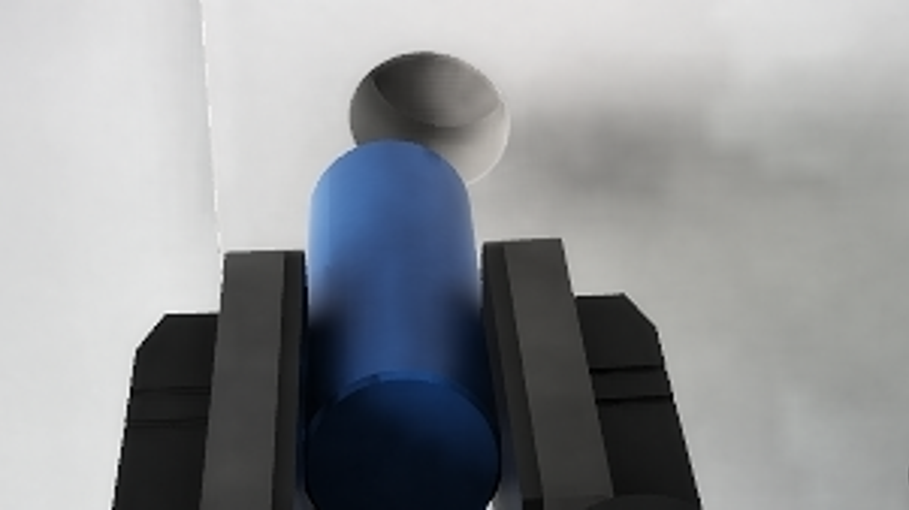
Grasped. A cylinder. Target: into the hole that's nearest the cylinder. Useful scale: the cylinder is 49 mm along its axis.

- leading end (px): [390, 213]
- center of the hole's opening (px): [428, 122]
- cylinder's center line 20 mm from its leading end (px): [394, 302]
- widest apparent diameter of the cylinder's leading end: 162 px
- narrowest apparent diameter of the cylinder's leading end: 148 px
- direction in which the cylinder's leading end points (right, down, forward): [-0.07, -0.30, 0.95]
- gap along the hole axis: 18 mm
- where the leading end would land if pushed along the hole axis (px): [411, 122]

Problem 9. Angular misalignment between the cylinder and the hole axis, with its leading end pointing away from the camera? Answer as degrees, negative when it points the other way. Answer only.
11

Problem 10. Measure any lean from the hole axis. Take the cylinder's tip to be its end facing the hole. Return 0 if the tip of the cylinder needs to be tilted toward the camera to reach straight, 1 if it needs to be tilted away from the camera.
0

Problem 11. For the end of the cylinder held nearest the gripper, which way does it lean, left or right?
right
